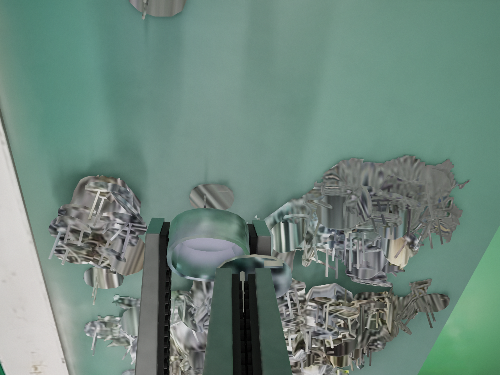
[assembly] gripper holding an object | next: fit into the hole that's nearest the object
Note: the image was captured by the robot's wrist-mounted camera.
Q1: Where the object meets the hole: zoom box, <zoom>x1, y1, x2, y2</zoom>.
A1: <zoom>120, 30, 430, 340</zoom>
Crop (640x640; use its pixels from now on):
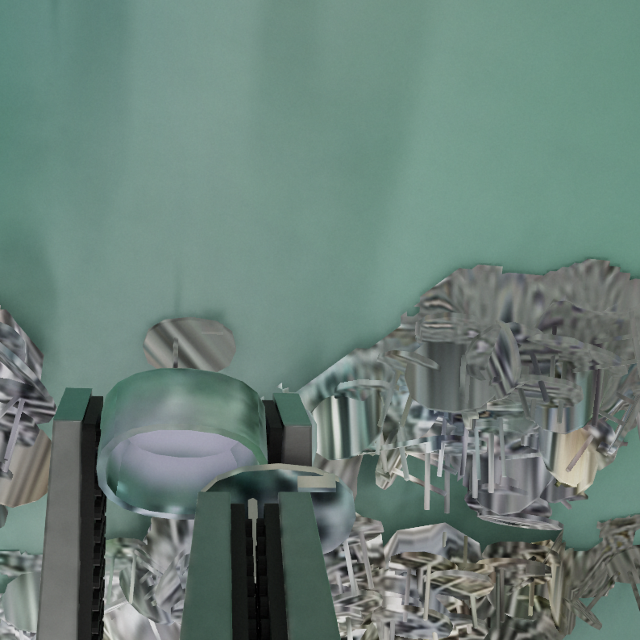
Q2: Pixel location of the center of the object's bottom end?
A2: [275, 511]
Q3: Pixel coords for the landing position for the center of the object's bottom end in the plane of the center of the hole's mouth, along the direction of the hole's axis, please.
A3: [272, 461]
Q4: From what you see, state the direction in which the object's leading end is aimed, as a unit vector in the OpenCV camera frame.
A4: [-0.03, -0.61, 0.79]
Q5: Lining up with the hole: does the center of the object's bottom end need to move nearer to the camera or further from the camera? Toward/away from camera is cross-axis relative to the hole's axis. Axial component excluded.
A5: Further
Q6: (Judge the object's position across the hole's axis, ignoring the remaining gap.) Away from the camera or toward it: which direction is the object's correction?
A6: Away from the camera.
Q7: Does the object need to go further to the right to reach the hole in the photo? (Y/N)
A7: N
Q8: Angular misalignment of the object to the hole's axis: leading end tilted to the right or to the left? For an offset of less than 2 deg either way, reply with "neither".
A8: neither
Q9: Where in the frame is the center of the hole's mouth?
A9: [182, 473]
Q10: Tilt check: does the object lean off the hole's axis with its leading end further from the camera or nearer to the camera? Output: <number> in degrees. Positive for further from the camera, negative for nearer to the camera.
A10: 5
